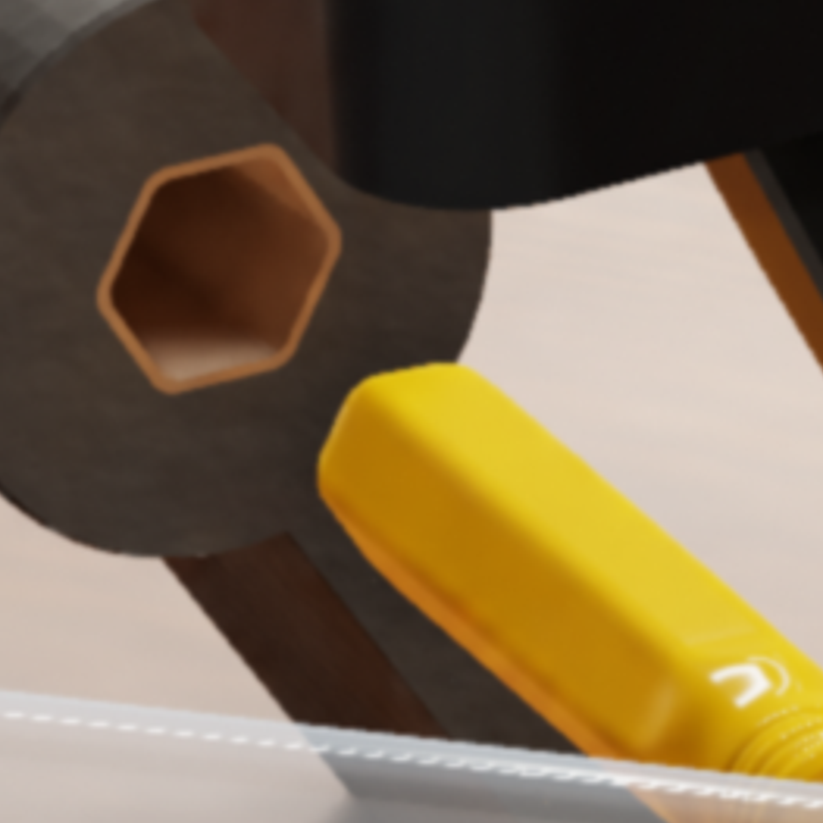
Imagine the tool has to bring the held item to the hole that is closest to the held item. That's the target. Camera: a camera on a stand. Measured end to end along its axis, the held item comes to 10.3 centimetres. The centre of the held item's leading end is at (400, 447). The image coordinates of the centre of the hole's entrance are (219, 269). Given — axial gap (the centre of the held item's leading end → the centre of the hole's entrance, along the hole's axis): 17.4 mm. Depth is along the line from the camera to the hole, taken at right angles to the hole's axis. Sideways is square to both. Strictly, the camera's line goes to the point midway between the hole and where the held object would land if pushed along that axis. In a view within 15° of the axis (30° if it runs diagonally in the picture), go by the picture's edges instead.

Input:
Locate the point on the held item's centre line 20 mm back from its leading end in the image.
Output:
(567, 591)
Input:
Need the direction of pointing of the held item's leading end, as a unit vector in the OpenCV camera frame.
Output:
[-0.33, -0.29, 0.90]
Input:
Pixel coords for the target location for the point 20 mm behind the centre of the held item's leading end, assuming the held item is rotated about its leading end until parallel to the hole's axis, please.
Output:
(609, 604)
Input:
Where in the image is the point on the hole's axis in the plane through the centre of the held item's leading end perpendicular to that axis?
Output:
(390, 396)
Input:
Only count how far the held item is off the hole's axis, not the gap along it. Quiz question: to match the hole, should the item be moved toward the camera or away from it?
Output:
Toward it
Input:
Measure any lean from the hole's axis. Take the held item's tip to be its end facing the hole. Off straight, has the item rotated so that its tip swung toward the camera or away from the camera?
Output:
Away from the camera
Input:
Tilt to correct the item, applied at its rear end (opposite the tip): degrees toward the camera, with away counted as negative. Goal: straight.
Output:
-6°
